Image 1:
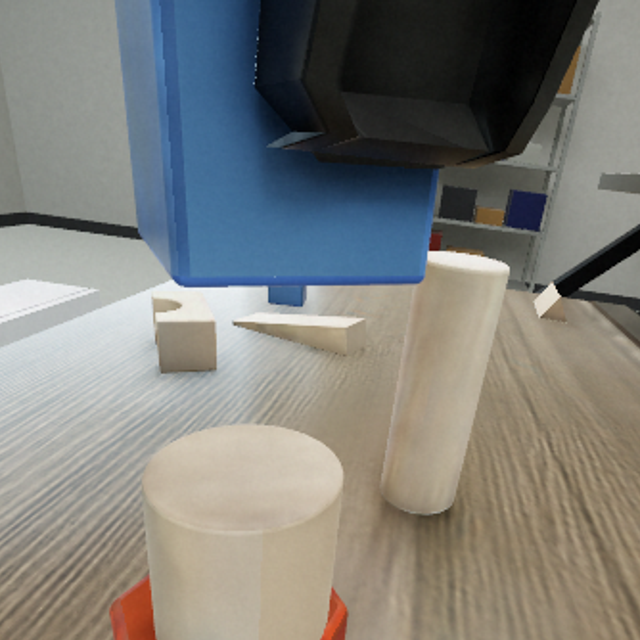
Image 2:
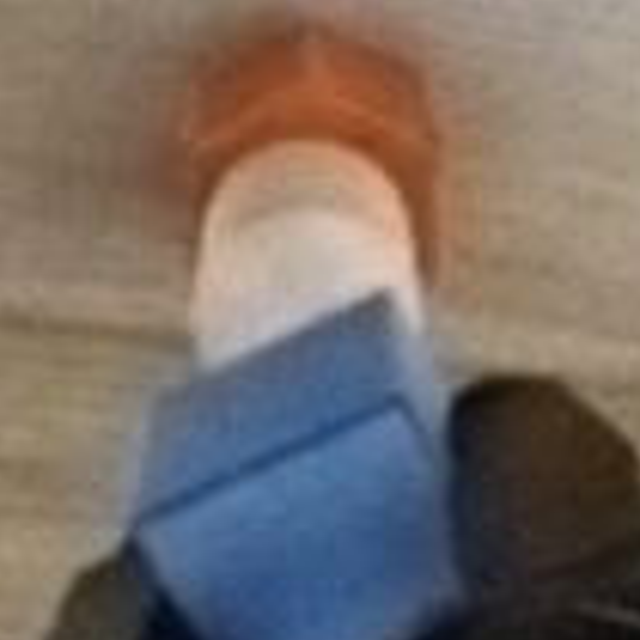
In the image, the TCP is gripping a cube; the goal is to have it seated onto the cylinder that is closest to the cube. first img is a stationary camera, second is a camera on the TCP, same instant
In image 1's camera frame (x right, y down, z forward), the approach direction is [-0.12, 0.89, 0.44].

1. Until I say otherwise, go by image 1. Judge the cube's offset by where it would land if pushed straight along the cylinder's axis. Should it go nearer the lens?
Yes
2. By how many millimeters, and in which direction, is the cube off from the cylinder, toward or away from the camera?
1 mm away from the camera
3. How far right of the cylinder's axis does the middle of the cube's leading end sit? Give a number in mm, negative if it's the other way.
+3
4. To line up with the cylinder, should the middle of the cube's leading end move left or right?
left
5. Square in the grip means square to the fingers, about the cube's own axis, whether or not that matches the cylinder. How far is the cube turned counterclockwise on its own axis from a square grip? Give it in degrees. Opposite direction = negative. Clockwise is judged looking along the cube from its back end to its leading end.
-1
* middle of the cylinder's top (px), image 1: [247, 467]
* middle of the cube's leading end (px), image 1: [272, 259]
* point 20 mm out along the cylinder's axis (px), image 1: [247, 339]
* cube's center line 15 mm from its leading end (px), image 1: [273, 124]
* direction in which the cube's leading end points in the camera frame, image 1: [-0.10, 0.89, 0.44]
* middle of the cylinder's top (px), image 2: [306, 319]
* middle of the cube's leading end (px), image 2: [324, 446]
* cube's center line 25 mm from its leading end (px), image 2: [329, 559]
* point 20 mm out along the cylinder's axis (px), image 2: [308, 385]
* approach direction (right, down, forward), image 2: [-0.05, -0.41, 0.91]
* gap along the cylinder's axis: 30 mm
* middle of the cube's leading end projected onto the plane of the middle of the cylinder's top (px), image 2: [320, 339]
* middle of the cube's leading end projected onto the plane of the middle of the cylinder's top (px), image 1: [267, 463]
